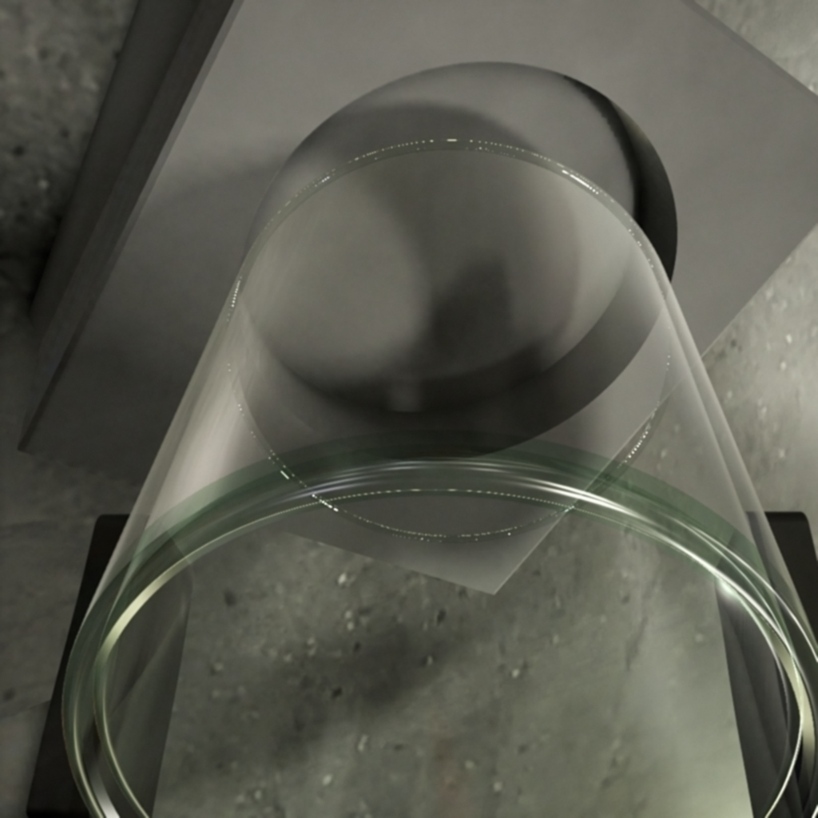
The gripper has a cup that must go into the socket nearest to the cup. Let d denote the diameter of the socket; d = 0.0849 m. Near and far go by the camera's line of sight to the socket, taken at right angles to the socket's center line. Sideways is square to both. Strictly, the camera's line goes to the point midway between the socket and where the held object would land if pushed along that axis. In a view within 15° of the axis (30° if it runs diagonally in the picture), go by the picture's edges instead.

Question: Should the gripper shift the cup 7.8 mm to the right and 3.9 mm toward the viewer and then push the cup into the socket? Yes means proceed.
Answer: No. Swing the cup's tail end 10° to the right and 12° away from the viewer, pivoting on its leading end. Then make that move, and slide it straight in.
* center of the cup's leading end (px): x=449, y=361
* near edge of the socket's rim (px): x=378, y=85
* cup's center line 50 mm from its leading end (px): x=445, y=531
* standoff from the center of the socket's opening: 13.7 mm
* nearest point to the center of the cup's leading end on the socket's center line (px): x=482, y=328
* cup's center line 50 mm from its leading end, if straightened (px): x=529, y=560
